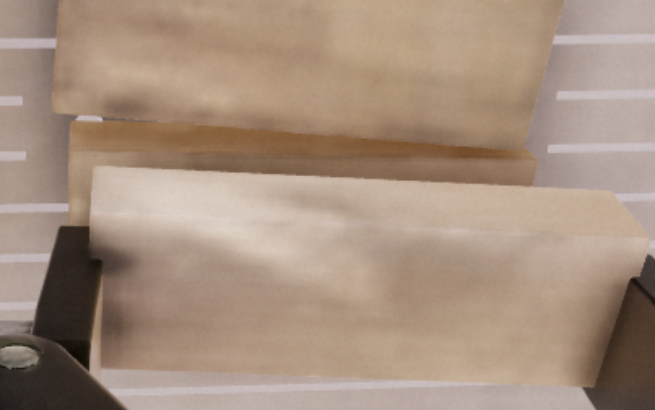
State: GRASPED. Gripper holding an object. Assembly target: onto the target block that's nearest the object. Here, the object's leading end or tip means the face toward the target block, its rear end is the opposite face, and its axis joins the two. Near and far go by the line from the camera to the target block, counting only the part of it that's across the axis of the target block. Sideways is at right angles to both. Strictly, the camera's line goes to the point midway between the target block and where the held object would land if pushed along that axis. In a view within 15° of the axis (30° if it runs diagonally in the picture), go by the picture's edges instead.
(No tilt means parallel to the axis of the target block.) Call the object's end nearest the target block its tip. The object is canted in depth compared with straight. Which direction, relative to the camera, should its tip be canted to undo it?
Away from the camera
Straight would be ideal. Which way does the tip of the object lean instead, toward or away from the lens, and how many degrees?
Toward the lens, 2°
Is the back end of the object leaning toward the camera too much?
No
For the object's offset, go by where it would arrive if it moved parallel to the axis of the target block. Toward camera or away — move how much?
1.5 mm away from the camera.
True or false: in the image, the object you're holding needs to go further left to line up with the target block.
True
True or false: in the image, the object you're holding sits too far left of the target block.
False
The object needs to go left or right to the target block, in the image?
Left
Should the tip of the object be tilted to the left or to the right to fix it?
The tip should be tilted to the left.
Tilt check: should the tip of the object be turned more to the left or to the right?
left
